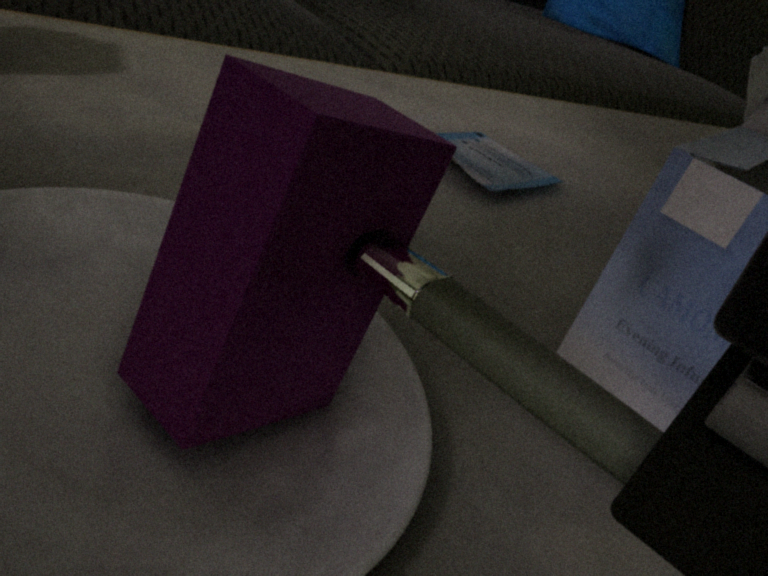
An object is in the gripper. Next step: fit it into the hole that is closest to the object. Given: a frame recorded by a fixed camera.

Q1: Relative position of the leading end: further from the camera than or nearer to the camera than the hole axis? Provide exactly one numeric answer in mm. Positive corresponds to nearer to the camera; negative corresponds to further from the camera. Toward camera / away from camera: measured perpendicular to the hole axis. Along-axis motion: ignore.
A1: 1.6
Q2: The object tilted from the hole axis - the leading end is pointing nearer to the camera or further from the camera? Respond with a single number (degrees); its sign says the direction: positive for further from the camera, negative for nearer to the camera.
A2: 0
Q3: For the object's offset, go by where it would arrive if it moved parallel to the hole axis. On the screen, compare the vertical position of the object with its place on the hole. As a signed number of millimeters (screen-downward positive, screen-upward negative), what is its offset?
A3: -0.7 mm
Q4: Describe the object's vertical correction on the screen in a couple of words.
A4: Move it down
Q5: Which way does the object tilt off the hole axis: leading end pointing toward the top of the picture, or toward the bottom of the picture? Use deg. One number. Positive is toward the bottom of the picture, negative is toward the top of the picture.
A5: -1
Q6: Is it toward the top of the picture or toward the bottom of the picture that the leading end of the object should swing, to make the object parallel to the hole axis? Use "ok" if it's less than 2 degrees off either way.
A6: ok
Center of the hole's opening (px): [371, 253]
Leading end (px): [377, 254]
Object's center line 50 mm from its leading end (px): [566, 404]
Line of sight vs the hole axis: 59 degrees
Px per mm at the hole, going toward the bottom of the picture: 4.6
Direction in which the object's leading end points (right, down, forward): [-0.68, -0.56, 0.46]
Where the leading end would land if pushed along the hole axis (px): [369, 248]
